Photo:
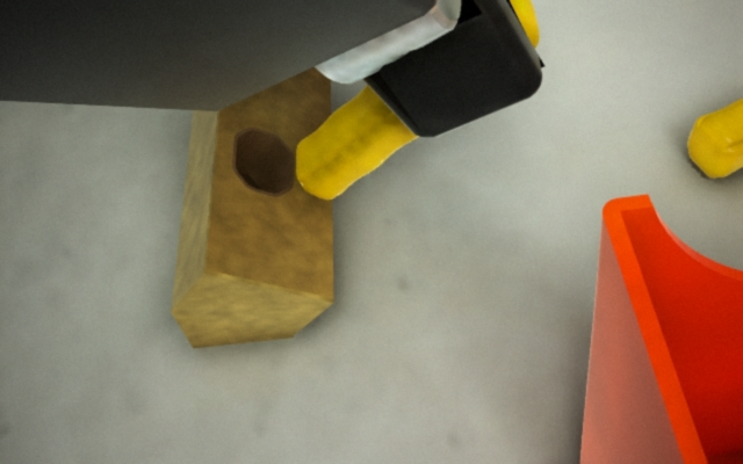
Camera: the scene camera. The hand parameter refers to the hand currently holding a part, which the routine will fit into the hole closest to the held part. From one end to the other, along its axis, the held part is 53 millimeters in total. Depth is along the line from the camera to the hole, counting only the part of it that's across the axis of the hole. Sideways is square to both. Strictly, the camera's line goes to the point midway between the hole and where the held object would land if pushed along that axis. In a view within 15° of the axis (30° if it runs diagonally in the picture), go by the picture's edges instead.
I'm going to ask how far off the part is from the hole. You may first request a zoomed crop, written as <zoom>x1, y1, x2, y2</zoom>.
<zoom>140, 50, 390, 300</zoom>
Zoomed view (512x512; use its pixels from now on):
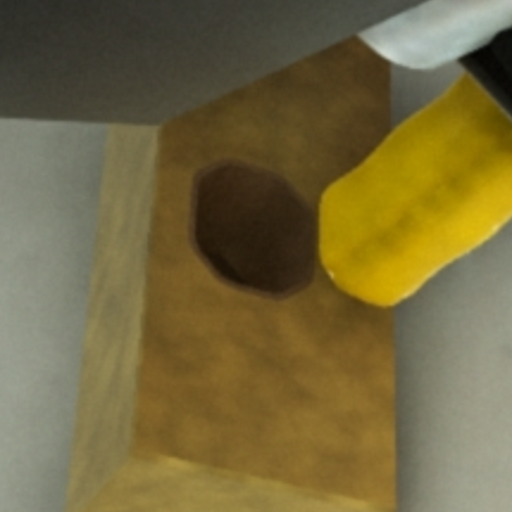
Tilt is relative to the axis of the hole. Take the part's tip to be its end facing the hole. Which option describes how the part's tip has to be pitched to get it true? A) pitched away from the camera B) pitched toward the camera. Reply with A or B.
A
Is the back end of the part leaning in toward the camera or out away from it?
away
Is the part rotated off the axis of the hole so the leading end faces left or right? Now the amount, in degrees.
7° left
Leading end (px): (353, 254)
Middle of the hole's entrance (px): (253, 228)
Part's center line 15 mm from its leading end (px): (453, 174)
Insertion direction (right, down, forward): [-0.52, 0.46, 0.72]
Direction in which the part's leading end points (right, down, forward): [-0.65, 0.43, 0.63]
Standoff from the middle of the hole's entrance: 3.1 mm
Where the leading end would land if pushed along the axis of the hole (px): (338, 271)
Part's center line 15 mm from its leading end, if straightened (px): (431, 167)
